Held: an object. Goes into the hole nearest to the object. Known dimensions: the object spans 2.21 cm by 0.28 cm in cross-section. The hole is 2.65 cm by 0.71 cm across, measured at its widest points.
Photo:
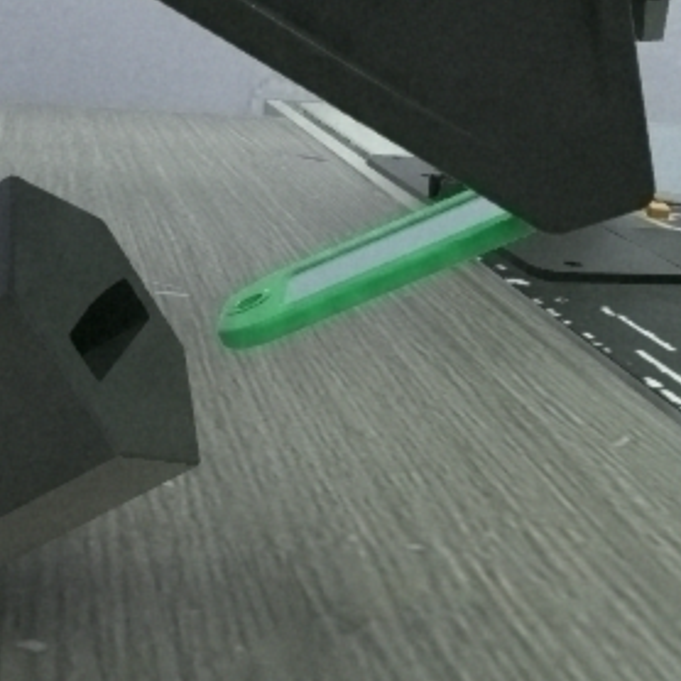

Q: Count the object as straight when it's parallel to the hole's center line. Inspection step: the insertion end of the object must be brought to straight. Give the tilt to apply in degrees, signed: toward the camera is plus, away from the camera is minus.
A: -5°
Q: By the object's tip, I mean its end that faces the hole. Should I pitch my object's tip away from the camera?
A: Yes.
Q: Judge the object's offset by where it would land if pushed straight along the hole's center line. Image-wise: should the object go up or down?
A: Up
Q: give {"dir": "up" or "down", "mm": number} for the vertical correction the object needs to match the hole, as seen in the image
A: {"dir": "up", "mm": 6.5}
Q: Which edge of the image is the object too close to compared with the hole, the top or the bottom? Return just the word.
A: bottom
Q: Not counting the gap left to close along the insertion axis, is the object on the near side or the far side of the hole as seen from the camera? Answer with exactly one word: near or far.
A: near
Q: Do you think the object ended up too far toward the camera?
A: Yes
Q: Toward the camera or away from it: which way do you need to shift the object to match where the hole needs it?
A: Away
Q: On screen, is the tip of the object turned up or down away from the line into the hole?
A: up
